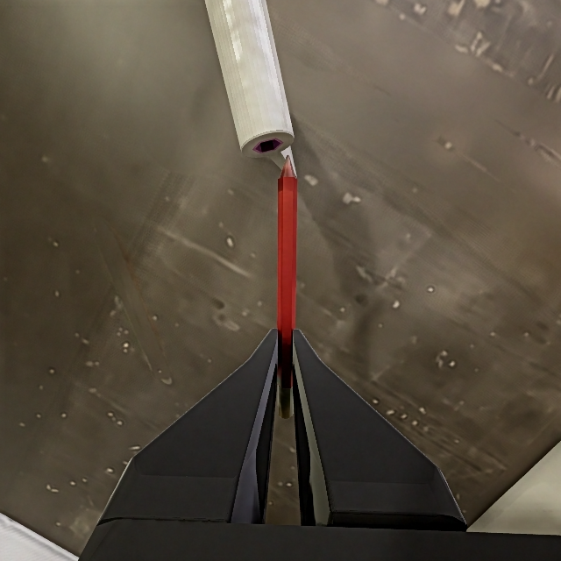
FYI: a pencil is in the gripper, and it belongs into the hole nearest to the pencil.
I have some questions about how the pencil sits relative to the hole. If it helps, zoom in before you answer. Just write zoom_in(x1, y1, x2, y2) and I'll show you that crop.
zoom_in(230, 100, 350, 220)
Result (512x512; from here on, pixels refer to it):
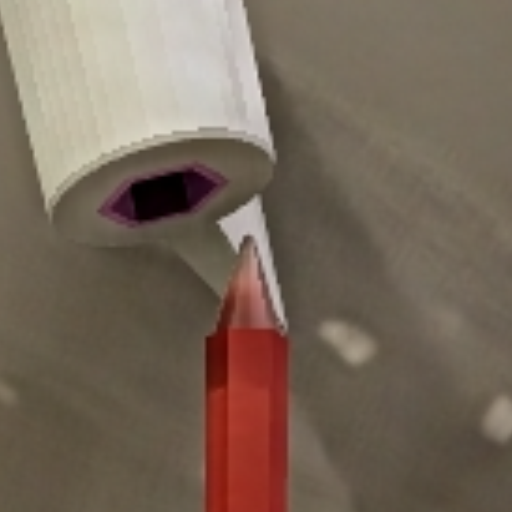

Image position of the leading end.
x=248, y=232

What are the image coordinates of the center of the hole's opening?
x=163, y=197

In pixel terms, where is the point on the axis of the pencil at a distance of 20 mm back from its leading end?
x=246, y=441

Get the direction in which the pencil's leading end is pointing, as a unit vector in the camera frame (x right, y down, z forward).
[0.01, -0.99, -0.13]

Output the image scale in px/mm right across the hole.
10.8

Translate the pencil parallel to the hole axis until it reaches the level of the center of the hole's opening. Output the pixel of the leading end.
x=242, y=205

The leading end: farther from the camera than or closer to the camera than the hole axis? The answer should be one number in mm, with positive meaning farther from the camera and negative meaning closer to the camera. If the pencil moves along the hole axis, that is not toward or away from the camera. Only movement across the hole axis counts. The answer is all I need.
7.1

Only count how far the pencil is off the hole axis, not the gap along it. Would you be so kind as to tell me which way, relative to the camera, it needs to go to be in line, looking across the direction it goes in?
Toward the camera

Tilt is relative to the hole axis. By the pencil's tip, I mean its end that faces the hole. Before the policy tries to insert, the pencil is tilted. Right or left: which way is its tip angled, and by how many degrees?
Right, 13 degrees
